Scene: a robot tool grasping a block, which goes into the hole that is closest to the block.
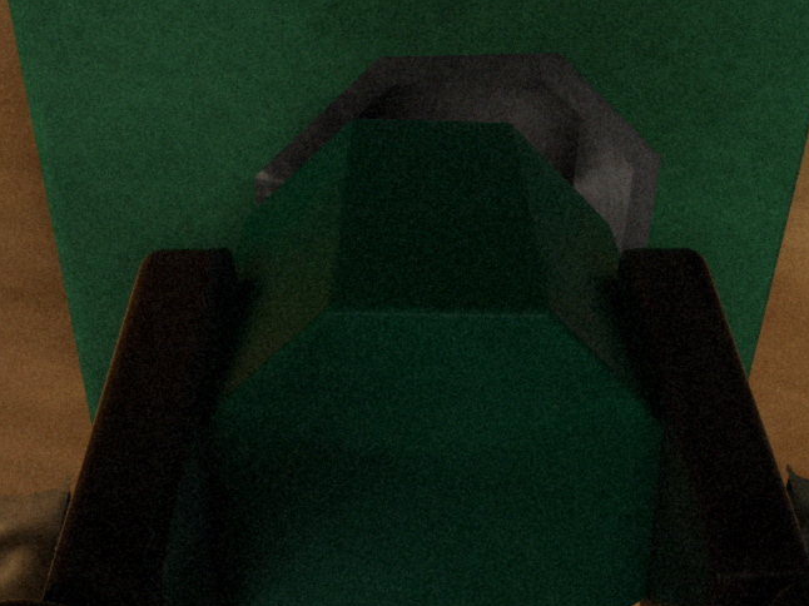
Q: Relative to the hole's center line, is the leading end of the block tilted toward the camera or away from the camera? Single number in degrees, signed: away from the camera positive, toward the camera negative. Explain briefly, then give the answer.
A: Leading end at [427, 286]
30 mm back along its center line: [432, 458]
If it were straight, that would be at [476, 492]
The difference has a component of 40.3 px toward the camera
At about 8.23 px/mm, that's 40.3 / 8.23 = 4.9 mm
Its tail end leans asin(4.9 / 30) = 9° that way, so its leading end points away from the camera
=> 9

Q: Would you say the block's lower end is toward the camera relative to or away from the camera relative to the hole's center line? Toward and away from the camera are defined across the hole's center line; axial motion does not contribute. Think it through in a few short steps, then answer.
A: Leading end at [427, 286], hole at [461, 236]
Gap along the axis ≈ 11.4 mm
Pushed straight in, it lands at [413, 226]
Its miss has a component of 21.7 px toward the camera
Scale that way ≈ 7.23 px/mm
Offset = 21.7 / 7.23 = 3.0 mm
=> toward

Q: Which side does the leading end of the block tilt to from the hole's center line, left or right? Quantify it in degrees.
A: right, 5°
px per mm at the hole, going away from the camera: 7.1
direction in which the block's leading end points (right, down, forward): [-0.06, -0.49, 0.87]
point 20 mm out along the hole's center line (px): [492, 346]
